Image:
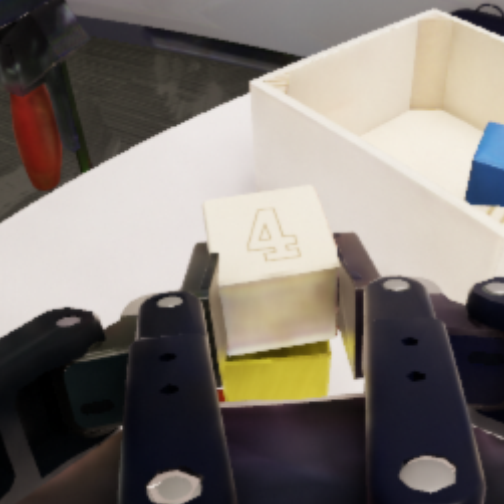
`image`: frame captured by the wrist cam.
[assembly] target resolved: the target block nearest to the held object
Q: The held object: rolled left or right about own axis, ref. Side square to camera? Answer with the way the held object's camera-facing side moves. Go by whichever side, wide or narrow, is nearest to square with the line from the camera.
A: Right
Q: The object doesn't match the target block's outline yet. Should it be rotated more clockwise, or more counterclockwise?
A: It should be rotated more clockwise.
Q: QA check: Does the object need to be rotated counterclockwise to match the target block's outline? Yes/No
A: No
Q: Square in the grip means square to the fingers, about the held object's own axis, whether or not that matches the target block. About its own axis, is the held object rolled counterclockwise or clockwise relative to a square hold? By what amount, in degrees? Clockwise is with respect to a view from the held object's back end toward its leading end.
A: 7 deg counterclockwise
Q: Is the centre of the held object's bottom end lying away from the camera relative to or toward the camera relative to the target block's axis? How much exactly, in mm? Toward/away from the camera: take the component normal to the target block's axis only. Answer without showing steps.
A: 0.2 mm toward
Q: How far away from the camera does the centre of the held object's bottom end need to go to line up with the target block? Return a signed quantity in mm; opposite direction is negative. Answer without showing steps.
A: 0.2
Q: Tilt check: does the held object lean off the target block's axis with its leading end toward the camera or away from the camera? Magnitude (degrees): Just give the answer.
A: 1 deg away
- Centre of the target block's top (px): (271, 316)
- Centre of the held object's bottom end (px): (273, 305)
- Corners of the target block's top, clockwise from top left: (217, 279), (319, 272), (332, 356), (218, 364)
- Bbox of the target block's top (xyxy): [217, 272, 332, 364]
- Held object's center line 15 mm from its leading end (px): (270, 268)
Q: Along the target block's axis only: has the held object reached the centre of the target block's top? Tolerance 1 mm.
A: No
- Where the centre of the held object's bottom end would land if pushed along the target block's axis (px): (273, 316)
